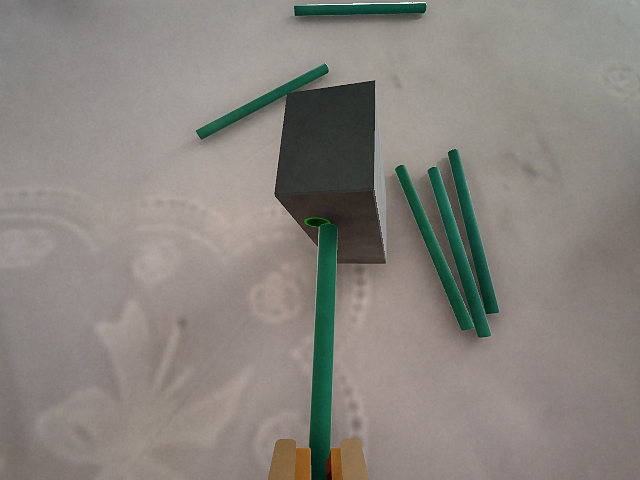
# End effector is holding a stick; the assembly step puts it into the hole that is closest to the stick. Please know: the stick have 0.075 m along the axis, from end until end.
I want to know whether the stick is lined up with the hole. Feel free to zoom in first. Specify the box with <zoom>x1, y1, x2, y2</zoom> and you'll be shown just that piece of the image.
<zoom>250, 210, 410, 370</zoom>
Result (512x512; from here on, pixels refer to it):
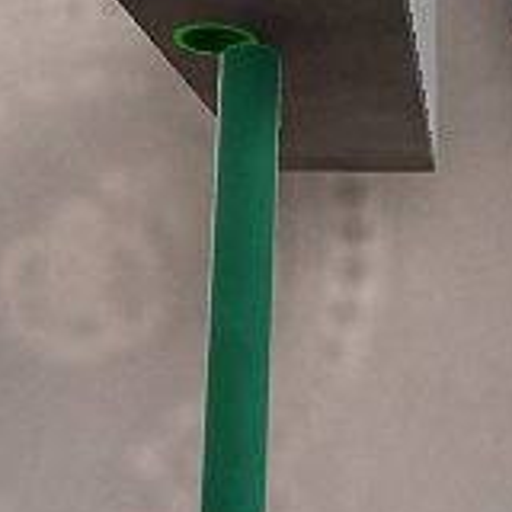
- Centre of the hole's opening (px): x=215, y=40
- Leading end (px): x=250, y=51
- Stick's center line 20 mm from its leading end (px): x=241, y=295
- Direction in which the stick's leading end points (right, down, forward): [0.04, -0.97, 0.23]
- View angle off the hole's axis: 69 degrees
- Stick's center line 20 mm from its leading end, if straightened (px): x=235, y=293
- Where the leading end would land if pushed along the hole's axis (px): x=252, y=30
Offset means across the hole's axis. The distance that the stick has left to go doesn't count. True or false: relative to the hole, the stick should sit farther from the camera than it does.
True
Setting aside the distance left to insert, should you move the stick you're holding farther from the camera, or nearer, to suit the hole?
Farther
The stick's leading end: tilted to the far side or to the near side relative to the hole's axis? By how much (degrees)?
5 degrees to the near side
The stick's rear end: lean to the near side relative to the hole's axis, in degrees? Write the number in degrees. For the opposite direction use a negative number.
-5
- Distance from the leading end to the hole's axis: 4 mm
